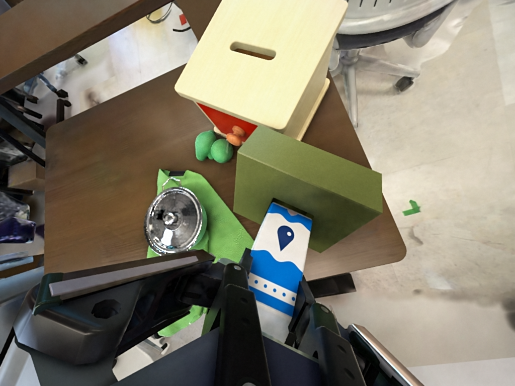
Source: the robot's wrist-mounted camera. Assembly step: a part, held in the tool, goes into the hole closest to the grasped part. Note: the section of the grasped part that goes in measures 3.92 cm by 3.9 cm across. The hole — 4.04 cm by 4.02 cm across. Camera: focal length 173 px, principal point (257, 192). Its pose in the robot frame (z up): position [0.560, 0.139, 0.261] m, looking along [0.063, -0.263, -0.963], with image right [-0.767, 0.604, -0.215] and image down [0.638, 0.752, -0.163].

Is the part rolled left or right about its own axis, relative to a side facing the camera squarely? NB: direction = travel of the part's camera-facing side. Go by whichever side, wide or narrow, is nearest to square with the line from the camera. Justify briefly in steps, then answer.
Across its leading end, its midline runs from (267, 211) to (303, 227)
Square to the camera, that would run from (267, 213) to (304, 225)
So it's rolled about 9° right
So: Right
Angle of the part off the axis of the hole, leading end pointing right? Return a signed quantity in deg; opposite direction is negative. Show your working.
Leading end at (285, 219)
50 mm back along its center line: (269, 269)
If it were straight, that would be at (266, 269)
The difference has a component of 3.6 px right
At about 1.3 px/mm, that's 3.6 / 1.3 = 2.8 mm
Its tail end leans asin(2.8 / 50) = 3° that way, so its leading end points left
So: -3
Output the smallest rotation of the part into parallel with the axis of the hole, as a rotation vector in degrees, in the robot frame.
[0, 4, -3]
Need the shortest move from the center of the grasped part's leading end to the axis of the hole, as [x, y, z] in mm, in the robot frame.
[-0.9, -0.3, 1.5]
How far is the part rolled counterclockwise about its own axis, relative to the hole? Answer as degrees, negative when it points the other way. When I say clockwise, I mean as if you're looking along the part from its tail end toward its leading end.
-1
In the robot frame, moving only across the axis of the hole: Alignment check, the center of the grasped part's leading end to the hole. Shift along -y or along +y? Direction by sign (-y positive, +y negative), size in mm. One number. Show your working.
Move right ≈ 0.1 mm, along [-0.49, 0.87, -0.06]
Move to the far side ≈ -1.8 mm, along [0.48, 0.21, -0.85]
y: 0.1 × 0.87 + -1.8 × 0.21 = -0.3 mm
So: 0.3
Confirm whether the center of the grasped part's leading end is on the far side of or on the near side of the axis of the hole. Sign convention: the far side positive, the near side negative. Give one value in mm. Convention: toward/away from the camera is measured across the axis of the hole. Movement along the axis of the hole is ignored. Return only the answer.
1.8
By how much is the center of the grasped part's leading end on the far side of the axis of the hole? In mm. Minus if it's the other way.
1.8
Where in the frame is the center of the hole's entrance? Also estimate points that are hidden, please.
(286, 216)
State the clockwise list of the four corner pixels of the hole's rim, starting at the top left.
(272, 196), (315, 215), (299, 233), (263, 217)
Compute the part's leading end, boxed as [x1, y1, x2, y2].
[263, 200, 312, 235]
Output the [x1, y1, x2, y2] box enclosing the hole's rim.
[263, 196, 315, 233]
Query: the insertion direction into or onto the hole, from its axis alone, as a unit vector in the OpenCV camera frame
[0.40, -0.71, 0.58]
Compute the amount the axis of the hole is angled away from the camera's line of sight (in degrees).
58
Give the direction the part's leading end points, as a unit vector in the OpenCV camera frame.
[0.35, -0.69, 0.64]
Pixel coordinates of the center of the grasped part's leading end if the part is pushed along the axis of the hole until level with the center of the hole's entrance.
(286, 217)
